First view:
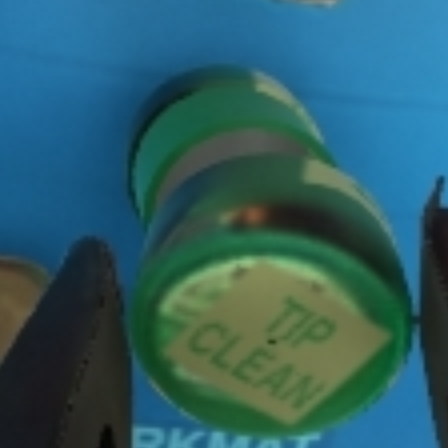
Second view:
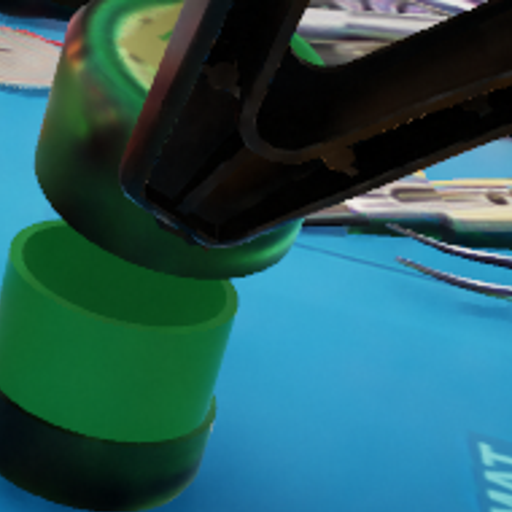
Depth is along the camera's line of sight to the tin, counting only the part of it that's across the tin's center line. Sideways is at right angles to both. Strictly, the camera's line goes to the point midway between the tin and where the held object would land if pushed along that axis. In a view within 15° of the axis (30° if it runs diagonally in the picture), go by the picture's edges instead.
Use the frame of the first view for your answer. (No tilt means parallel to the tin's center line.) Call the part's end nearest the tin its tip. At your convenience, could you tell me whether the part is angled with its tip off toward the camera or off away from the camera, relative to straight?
Away
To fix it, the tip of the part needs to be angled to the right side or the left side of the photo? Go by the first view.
It needs to be angled to the left side.
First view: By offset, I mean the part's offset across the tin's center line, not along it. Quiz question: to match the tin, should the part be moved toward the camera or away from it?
Toward it
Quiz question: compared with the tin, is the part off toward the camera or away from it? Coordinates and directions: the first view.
Away from it
